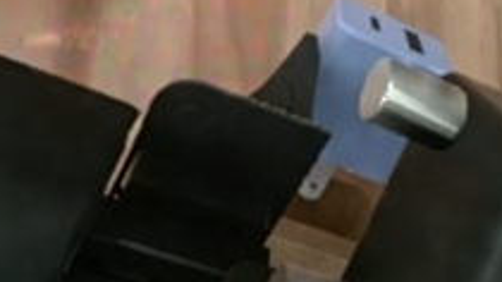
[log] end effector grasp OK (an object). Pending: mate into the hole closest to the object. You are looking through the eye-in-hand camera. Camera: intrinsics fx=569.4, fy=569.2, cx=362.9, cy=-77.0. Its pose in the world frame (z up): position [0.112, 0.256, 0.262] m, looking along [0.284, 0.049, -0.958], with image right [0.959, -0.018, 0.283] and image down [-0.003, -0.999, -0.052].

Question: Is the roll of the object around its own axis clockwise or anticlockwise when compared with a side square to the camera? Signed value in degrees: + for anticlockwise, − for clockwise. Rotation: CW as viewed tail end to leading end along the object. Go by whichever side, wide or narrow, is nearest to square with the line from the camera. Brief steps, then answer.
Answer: Across its leading end, its midline runs from (298, 177) to (315, 184)
Square to the camera, that would run from (299, 175) to (315, 186)
So it's rolled about 20° anticlockwise
So: 20
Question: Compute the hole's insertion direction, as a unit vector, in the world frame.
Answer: [-0.40, -0.84, -0.37]
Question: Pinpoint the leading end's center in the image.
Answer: (307, 180)
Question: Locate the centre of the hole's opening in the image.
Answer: (317, 198)
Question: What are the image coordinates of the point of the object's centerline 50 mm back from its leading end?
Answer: (385, 51)
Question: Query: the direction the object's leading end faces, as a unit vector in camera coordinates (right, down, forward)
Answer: [-0.48, 0.85, 0.21]
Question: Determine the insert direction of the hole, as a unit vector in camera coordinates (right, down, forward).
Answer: [-0.48, 0.85, 0.20]
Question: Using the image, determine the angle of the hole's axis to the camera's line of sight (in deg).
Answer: 54°
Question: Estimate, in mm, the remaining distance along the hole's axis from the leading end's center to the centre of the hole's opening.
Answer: 5.0 mm
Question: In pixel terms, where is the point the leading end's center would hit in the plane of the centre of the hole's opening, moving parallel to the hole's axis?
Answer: (299, 193)
